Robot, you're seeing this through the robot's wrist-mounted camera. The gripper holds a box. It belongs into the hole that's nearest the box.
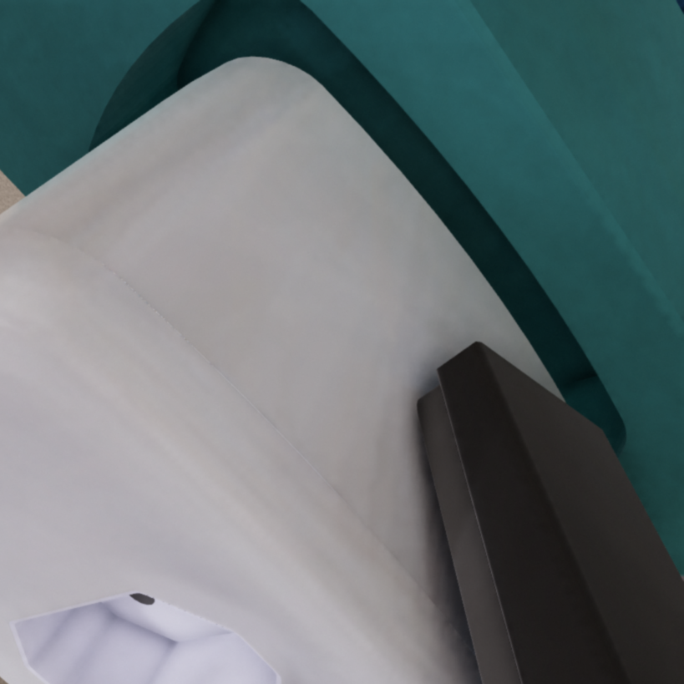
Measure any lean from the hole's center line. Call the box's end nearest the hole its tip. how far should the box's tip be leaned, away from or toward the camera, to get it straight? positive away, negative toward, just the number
-15°

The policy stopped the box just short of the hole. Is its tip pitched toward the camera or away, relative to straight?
Its tip is pitched away from the camera.

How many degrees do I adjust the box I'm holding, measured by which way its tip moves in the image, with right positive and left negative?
3°

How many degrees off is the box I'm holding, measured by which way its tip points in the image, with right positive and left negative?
-3°

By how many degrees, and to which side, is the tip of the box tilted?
3° to the left

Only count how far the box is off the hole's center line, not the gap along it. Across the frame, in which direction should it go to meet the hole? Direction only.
left

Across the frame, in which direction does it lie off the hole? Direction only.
right

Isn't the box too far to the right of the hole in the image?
Yes
